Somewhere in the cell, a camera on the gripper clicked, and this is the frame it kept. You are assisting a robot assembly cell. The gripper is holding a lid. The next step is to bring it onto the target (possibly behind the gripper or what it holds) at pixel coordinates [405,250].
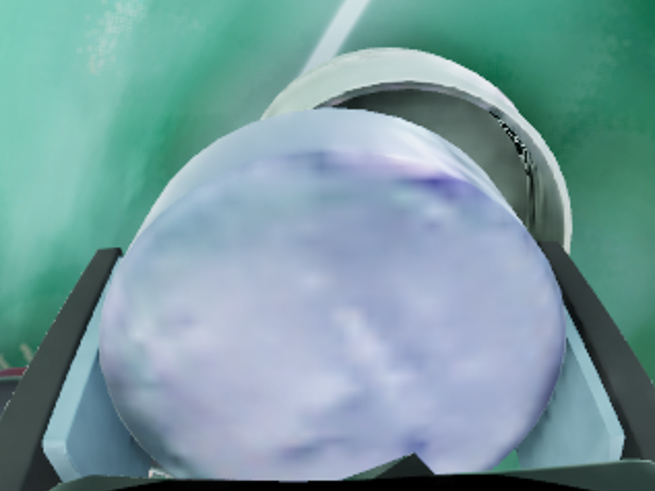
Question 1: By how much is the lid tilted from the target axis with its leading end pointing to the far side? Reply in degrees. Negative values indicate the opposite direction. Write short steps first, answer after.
If it were straight, the lid would be seen about 30° from end-on
It's seen about 34° from end-on
Its back end leans 34 - 30 = 4° to the far side, so its leading end points to the near side
Answer: -4
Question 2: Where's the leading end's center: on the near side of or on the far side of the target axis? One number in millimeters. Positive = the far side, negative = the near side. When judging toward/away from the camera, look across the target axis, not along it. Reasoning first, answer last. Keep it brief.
Leading end at (331, 304), target at (405, 250)
Gap along the axis ≈ 7.8 mm
Pushed straight on, it lands at (331, 281)
Its miss has a component of 21.9 px to the far side
Scale that way ≈ 5.39 px/mm
Offset = 21.9 / 5.39 = 4.1 mm
Answer: 4.1
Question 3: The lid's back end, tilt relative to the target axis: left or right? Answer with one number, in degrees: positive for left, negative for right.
-1
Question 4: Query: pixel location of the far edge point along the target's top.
(416, 389)
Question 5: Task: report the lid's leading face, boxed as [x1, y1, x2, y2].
[136, 109, 524, 438]
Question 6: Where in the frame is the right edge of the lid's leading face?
(523, 279)
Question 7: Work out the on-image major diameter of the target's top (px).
345 px
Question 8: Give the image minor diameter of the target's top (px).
313 px
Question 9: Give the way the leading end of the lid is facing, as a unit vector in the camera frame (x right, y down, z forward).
[-0.02, -0.62, 0.78]
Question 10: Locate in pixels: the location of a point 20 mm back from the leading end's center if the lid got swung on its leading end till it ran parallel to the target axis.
(330, 383)
